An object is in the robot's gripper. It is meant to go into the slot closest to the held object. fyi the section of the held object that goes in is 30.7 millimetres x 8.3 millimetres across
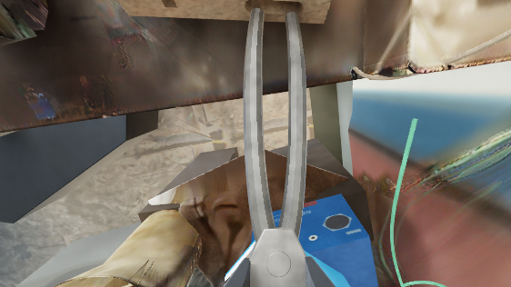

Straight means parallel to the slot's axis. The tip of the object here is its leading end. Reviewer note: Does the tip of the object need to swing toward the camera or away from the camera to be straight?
The tip needs to swing 3° toward the camera.

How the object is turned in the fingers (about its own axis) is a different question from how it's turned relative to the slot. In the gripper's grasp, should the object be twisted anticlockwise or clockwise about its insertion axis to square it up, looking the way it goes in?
Anticlockwise

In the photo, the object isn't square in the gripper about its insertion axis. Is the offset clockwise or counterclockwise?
Clockwise

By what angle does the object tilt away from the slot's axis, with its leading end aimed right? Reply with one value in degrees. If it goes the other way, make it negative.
0

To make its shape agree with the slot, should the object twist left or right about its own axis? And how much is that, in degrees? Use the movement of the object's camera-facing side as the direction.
left, 5 degrees

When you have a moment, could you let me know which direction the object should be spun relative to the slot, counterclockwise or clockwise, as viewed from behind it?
Counterclockwise

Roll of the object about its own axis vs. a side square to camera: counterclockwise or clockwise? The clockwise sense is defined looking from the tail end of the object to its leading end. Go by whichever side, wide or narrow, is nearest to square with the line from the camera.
clockwise

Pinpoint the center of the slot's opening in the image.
[274, 7]

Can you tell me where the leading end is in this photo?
[274, 14]

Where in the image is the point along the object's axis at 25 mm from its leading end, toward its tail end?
[275, 56]

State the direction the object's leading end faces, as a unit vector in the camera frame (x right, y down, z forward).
[-0.01, -0.98, 0.21]

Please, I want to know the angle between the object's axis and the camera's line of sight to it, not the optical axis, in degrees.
46 degrees

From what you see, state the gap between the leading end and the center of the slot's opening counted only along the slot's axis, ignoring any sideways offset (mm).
4.3 mm

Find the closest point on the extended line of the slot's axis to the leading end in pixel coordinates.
[274, 14]

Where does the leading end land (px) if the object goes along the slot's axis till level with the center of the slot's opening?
[274, 7]
